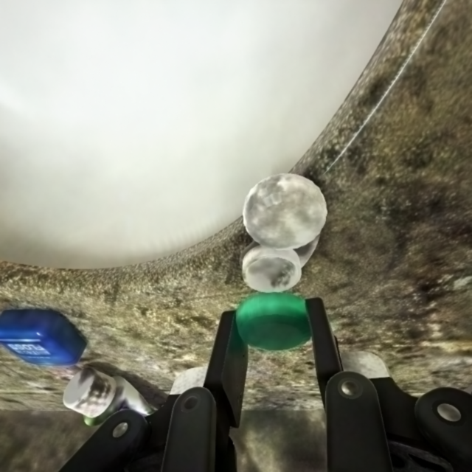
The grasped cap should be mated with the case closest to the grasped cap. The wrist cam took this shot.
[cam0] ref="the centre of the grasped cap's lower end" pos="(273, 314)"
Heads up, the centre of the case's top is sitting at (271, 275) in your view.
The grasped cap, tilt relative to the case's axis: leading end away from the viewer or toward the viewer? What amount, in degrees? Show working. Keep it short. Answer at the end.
Leading end at (273, 314)
10 mm back along its center line: (275, 336)
If it were straight, that would be at (275, 336)
The difference has a component of 0.0 px toward the viewer
At about 1.26 px/mm, that's 0.0 / 1.26 = 0.0 mm
Its tail end leans asin(0.0 / 10) = 0° that way
Answer: 0°
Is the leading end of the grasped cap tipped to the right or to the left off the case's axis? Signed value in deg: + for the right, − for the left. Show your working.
Leading end at (273, 314)
10 mm back along its center line: (275, 336)
If it were straight, that would be at (275, 336)
The difference has a component of 0.5 px to the left
At about 2.57 px/mm, that's 0.5 / 2.57 = 0.2 mm
Its tail end leans asin(0.2 / 10) = 1° that way, so its leading end points to the right
Answer: 1
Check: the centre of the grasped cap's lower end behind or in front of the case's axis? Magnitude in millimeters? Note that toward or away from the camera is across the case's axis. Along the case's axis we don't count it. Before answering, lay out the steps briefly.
Leading end at (273, 314), case at (271, 275)
Gap along the axis ≈ 18.0 mm
Pushed straight on, it lands at (271, 280)
Its miss has a component of 5.0 px away from the viewer
Scale that way ≈ 1.37 px/mm
Offset = 5.0 / 1.37 = 3.6 mm
Answer: Behind, 3.6 mm
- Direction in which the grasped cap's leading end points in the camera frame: [0.06, -0.67, 0.74]
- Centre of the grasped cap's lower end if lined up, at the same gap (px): (274, 309)
